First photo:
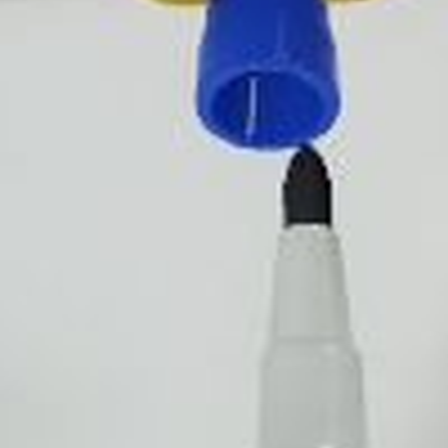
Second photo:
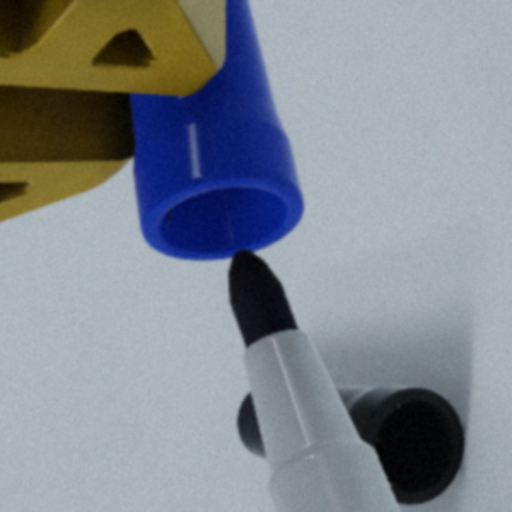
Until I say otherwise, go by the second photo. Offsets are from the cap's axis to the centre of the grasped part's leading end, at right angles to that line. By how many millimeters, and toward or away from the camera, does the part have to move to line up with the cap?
3.8 mm away from the camera.
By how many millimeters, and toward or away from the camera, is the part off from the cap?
3.8 mm toward the camera.
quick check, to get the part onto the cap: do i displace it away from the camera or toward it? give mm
away from the camera, 3.8 mm
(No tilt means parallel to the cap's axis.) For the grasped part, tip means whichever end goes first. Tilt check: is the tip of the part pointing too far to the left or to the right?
left
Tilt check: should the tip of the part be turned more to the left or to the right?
right
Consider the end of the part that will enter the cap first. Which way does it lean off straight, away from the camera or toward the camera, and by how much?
Toward the camera, 7.0°
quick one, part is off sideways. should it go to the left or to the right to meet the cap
to the left
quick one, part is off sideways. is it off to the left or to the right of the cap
to the right
